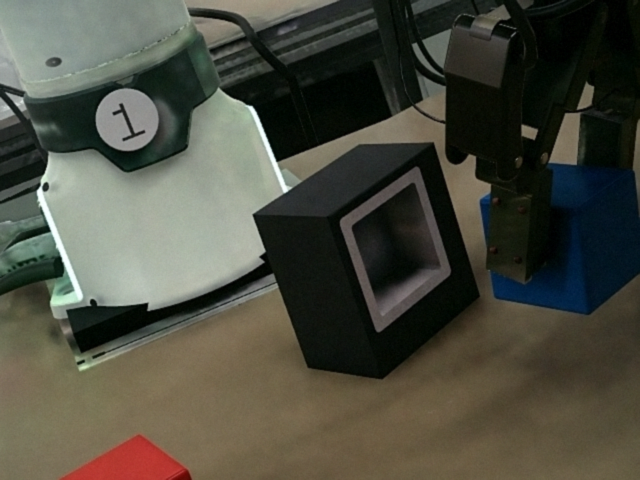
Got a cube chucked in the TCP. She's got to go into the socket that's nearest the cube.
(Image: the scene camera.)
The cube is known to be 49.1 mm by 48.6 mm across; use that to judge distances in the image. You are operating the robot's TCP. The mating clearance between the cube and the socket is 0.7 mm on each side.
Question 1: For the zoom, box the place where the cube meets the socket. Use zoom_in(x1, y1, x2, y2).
zoom_in(250, 50, 640, 440)
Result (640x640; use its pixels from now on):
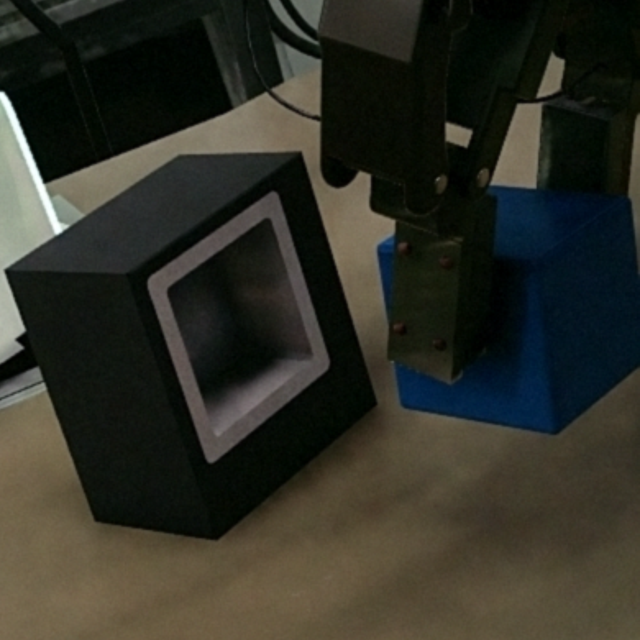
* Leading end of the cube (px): (436, 293)
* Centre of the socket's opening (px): (242, 325)
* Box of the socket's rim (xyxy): [165, 214, 314, 438]
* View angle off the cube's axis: 56 degrees
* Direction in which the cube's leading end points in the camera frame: [-0.73, -0.11, 0.67]
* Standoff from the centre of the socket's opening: 75 mm
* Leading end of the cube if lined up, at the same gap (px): (445, 336)
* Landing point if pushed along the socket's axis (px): (233, 286)
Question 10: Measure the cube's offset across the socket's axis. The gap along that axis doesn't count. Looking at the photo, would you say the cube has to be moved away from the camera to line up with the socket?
Yes
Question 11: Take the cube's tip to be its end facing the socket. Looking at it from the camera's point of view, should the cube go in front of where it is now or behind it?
behind
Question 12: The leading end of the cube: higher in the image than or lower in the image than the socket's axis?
Higher
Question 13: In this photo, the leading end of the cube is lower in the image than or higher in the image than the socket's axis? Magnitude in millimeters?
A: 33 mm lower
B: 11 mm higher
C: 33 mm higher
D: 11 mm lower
B
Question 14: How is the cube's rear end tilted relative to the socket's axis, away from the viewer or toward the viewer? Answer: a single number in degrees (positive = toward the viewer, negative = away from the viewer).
-3
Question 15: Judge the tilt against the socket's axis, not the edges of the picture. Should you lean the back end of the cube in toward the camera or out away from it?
toward
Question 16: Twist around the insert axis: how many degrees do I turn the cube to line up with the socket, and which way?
5°, counterclockwise
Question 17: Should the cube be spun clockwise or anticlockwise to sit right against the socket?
anticlockwise
